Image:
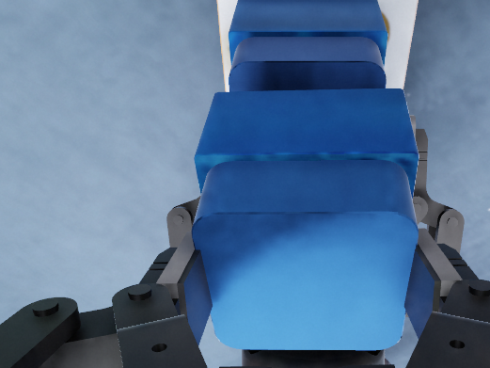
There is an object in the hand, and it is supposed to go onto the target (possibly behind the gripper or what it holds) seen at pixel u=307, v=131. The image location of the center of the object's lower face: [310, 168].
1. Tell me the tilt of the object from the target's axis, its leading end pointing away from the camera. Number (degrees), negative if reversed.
0
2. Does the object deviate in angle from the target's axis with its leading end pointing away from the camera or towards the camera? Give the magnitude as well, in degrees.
0°
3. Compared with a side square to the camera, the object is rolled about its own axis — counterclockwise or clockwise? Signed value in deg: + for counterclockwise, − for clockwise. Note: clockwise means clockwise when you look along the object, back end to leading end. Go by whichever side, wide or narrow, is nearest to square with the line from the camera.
3
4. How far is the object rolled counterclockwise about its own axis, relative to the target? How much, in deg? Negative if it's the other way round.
1
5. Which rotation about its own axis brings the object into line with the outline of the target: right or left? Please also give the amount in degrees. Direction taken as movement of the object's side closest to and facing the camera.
1° right
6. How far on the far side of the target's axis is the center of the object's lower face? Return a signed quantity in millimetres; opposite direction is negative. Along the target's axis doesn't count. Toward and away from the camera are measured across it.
3.1
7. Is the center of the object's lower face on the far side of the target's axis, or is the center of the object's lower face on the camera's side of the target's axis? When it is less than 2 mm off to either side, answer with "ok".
far side
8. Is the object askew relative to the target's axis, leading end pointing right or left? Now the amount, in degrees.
1° right
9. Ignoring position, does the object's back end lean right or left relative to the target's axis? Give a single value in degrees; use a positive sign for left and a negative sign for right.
1
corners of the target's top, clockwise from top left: [225, 61], [389, 60], [375, 190], [239, 190]
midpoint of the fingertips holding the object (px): [307, 262]
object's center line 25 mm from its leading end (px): [308, 212]
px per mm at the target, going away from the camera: 2.2
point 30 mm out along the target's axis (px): [306, 176]
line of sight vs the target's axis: 32°
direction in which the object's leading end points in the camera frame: [0.03, -0.67, 0.74]
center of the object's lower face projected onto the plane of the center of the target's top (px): [310, 138]
